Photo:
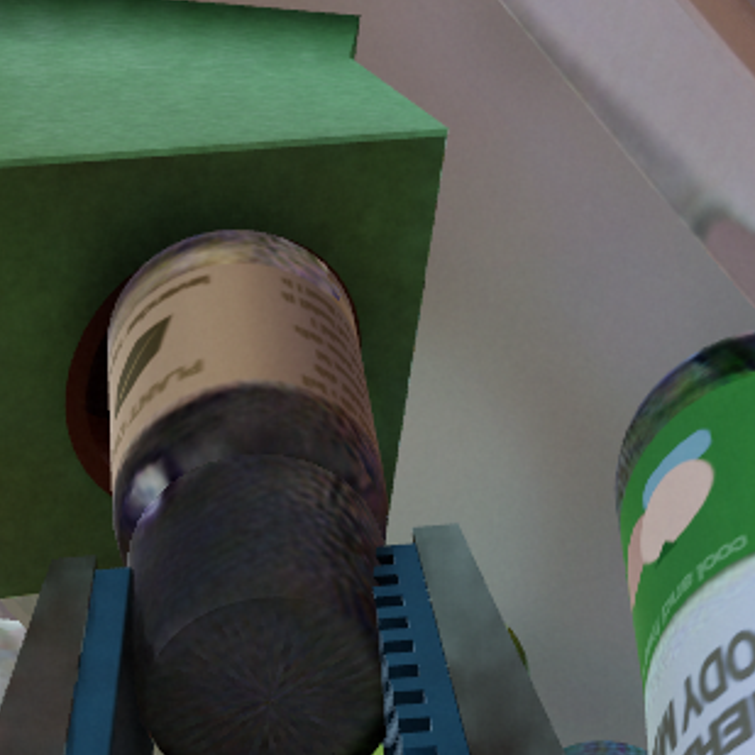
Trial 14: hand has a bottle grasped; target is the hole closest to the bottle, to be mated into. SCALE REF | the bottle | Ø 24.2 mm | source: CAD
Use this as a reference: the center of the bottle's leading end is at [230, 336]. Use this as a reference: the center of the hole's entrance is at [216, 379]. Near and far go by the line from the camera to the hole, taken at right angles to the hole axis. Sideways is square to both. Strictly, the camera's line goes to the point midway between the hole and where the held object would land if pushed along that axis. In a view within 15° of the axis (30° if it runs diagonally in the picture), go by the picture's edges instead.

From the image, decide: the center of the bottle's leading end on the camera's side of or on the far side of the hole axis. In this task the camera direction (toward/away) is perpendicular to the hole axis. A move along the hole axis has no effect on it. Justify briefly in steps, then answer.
Leading end at [230, 336], hole at [216, 379]
Gap along the axis ≈ 6.4 mm
Pushed straight in, it lands at [206, 309]
Its miss has a component of 59.5 px towards the camera
Scale that way ≈ 7.99 px/mm
Offset = 59.5 / 7.99 = 7.4 mm
Answer: Camera's side

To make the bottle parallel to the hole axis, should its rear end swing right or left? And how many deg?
Right, 16 degrees
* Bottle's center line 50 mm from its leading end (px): [263, 636]
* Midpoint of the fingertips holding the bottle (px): [262, 643]
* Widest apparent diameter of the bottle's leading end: 246 px
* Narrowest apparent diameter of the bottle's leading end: 216 px
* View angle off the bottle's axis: 28 degrees
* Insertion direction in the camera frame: [-0.33, -0.49, 0.81]
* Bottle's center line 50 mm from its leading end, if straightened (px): [477, 610]
